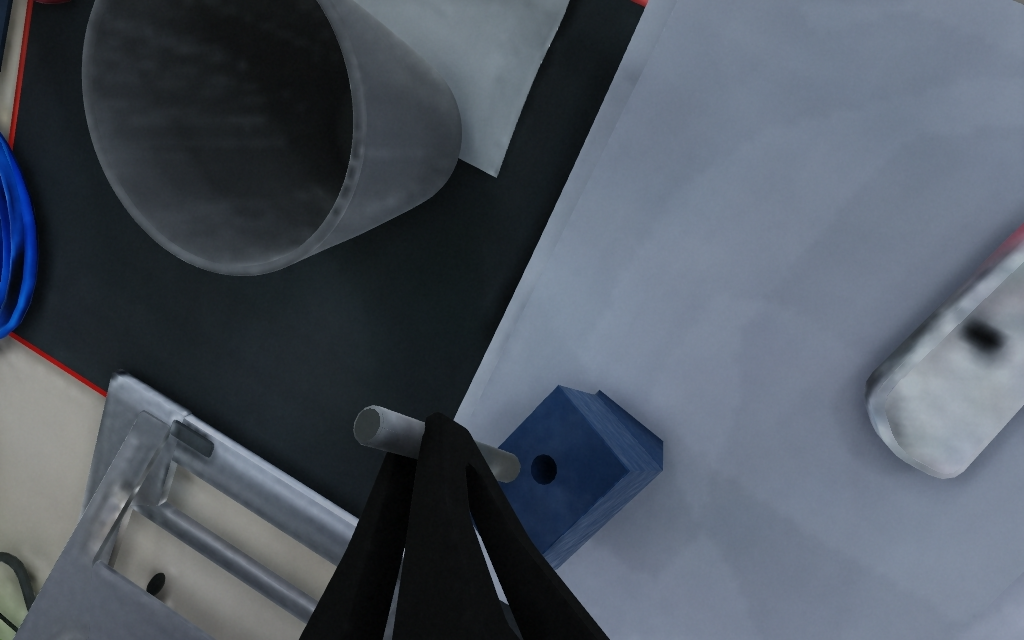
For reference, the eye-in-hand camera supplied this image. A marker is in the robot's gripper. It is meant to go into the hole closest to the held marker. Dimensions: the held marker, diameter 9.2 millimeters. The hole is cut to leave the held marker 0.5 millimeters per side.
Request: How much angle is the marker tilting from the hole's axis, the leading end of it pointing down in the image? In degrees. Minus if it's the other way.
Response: 8
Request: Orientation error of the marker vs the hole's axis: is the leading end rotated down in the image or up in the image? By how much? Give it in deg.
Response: down, 8 degrees
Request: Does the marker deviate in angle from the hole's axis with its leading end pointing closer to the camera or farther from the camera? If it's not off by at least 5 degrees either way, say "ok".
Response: ok
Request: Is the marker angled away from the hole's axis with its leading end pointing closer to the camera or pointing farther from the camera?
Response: farther
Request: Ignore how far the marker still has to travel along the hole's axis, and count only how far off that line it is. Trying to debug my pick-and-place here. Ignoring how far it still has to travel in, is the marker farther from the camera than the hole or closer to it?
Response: Farther
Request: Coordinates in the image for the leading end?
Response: x=508, y=468
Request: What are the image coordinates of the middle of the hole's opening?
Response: x=543, y=469
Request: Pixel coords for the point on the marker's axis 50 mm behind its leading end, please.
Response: x=409, y=437
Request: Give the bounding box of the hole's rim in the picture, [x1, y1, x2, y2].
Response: [530, 454, 556, 484]
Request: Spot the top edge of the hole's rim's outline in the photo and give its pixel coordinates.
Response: x=543, y=454
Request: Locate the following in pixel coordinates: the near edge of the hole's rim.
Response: x=557, y=469
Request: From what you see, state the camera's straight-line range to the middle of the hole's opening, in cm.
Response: 20.1 cm
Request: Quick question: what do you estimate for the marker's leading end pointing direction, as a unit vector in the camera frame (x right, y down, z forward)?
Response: [0.47, 0.36, 0.80]
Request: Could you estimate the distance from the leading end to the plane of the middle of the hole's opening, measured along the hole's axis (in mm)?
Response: 20.9 mm
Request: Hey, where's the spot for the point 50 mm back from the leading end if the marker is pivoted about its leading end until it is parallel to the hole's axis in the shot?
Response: x=400, y=468
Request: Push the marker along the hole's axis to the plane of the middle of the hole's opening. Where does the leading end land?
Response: x=540, y=468
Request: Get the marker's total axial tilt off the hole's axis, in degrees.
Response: 9 degrees
